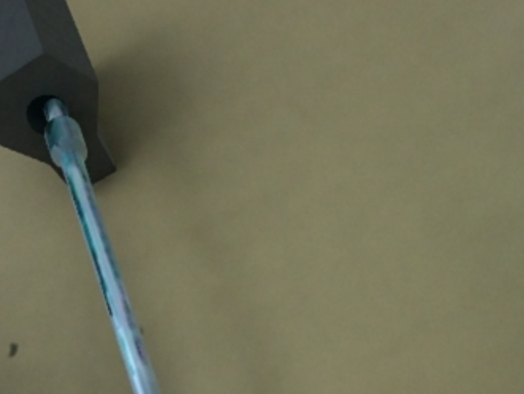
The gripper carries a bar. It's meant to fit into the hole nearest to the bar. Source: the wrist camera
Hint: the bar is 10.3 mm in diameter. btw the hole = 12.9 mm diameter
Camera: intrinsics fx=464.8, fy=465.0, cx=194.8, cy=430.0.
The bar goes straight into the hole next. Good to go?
Not yet. Shift the bar 2.6 mm to the left and 3.1 mm away from the viewer. Then guide it straight in.
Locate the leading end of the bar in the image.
[54, 106]
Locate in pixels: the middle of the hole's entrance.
[48, 115]
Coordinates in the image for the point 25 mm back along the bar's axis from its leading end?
[75, 173]
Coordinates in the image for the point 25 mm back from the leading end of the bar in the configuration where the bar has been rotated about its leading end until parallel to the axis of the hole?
[77, 171]
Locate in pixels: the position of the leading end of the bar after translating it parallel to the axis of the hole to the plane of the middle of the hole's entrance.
[53, 103]
